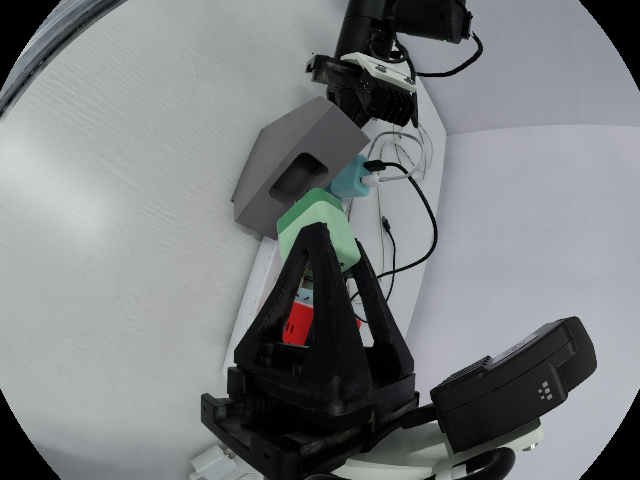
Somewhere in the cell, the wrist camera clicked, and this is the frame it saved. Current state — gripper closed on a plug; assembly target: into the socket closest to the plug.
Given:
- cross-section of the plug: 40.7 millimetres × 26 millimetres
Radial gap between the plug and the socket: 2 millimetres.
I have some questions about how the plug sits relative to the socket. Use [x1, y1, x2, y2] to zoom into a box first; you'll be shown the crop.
[250, 130, 360, 240]
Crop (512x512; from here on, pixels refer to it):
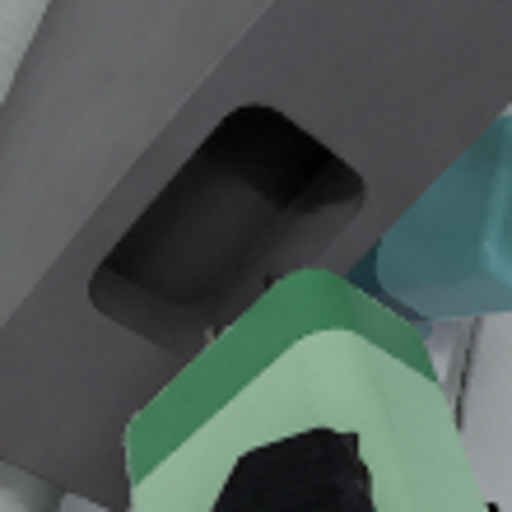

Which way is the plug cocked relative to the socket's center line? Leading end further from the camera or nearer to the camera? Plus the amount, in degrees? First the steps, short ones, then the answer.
If it were straight, the plug would be seen about 35° from end-on
It's seen about 42° from end-on
Its back end leans 42 - 35 = 7° further from the camera, so its leading end points nearer to the camera
Final answer: 7° nearer

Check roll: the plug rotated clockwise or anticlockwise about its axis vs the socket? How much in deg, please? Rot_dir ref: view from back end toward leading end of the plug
1° anticlockwise

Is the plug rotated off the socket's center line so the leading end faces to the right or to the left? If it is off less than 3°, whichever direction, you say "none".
right

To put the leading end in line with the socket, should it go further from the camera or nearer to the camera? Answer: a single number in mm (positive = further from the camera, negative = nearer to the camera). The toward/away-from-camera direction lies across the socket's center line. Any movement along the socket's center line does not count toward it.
0.2
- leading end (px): (250, 308)
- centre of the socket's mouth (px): (227, 241)
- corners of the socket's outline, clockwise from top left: (249, 89), (381, 190), (209, 375), (72, 297)
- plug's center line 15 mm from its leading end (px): (268, 378)
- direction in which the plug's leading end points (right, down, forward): [-0.21, -0.78, 0.60]
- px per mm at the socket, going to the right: 6.1
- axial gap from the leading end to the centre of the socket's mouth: 20.7 mm
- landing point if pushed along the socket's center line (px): (222, 242)
